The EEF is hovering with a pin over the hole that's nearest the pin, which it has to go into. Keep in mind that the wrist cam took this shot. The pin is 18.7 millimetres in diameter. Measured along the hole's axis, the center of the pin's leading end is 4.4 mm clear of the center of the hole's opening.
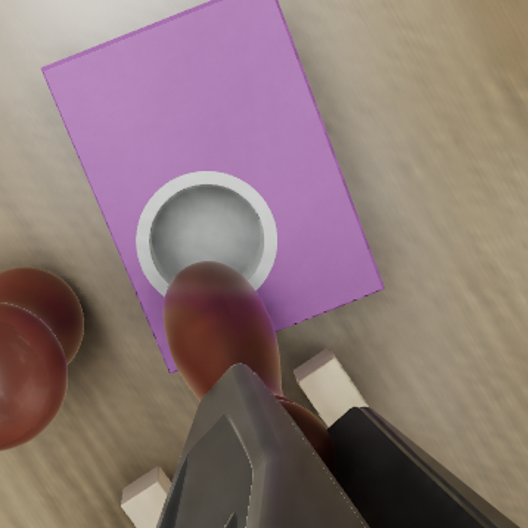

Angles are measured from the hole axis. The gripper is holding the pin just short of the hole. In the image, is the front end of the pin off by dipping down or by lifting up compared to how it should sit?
up
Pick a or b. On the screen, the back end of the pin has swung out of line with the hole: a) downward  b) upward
a
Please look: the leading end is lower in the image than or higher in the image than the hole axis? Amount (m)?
lower, 0.0108 m
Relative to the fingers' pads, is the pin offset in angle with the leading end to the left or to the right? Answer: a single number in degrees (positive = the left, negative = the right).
0.2
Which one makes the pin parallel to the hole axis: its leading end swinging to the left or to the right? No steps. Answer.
right
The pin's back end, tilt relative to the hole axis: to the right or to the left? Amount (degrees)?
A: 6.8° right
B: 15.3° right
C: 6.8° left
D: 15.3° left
A
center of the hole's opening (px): x=207, y=241
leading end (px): x=206, y=299
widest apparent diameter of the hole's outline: 115 px
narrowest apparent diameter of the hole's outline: 113 px
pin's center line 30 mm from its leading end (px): x=231, y=363
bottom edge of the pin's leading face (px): x=205, y=339
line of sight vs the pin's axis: 22.5°
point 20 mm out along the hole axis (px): x=209, y=258
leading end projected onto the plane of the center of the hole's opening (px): x=206, y=295
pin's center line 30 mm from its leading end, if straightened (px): x=210, y=336
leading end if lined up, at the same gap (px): x=207, y=245
